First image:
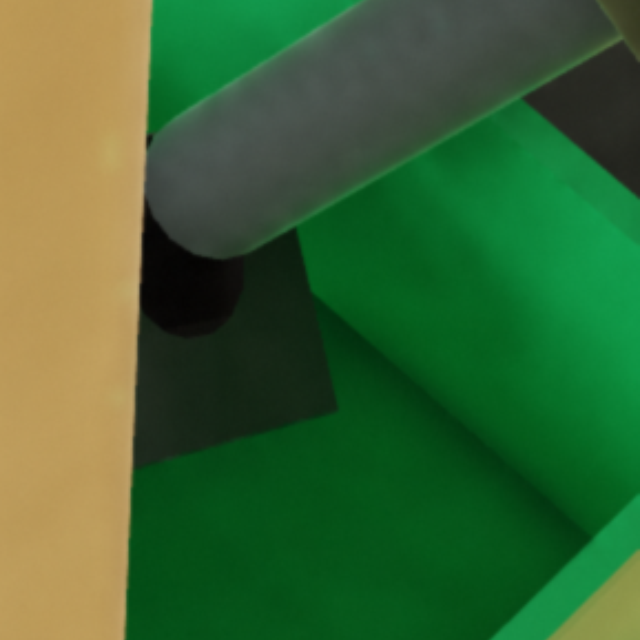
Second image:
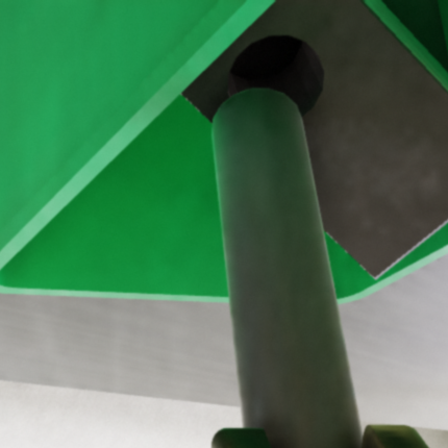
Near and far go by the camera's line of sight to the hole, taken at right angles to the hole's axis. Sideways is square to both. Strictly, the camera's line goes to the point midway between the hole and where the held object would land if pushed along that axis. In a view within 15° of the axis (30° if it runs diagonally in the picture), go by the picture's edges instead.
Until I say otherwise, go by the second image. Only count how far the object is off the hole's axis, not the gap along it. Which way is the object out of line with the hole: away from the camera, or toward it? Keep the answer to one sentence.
It is out of line away from the camera.
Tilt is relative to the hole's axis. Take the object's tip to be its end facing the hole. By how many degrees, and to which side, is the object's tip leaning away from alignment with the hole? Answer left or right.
6 degrees, right
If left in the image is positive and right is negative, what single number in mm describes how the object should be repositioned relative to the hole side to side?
-5.6 mm
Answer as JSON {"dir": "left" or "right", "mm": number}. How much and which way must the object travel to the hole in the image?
{"dir": "right", "mm": 5.6}
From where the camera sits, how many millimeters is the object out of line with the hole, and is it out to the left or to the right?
5.6 mm, to the left
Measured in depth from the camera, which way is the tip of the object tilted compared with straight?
Toward the camera
